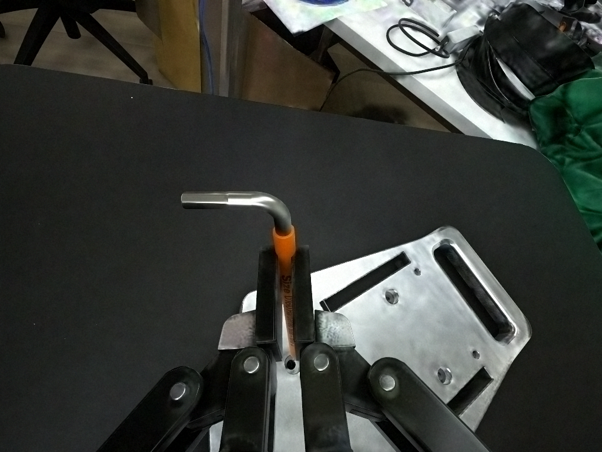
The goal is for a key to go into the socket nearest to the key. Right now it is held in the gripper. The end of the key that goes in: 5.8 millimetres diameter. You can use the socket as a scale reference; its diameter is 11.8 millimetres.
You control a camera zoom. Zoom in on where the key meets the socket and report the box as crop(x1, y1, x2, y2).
crop(270, 300, 370, 400)
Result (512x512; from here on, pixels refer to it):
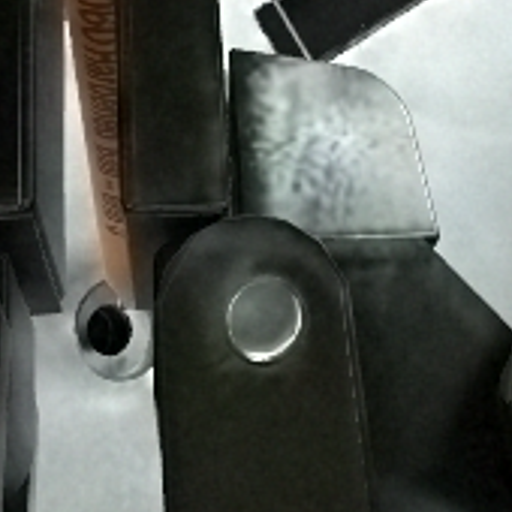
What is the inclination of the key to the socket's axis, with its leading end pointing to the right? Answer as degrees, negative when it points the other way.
16
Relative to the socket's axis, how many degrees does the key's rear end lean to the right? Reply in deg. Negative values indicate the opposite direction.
-16
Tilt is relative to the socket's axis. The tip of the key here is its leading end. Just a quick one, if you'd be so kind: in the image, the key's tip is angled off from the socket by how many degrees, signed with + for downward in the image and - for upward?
+14°
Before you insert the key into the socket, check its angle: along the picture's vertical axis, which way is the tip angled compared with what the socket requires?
Down
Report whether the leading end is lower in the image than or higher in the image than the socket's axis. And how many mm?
Higher, 4.1 mm
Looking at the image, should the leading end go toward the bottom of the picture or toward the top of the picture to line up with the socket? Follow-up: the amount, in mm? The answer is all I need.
Down, 4.1 mm
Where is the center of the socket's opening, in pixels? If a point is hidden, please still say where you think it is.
(120, 328)
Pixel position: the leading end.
(135, 294)
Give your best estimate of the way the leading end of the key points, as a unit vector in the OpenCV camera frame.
[0.02, 0.64, 0.77]
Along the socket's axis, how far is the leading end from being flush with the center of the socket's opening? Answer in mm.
Unclear from nearly end-on: probably 0 to 7 mm. A side view would help.
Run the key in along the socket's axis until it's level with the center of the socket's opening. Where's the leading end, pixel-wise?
(130, 295)
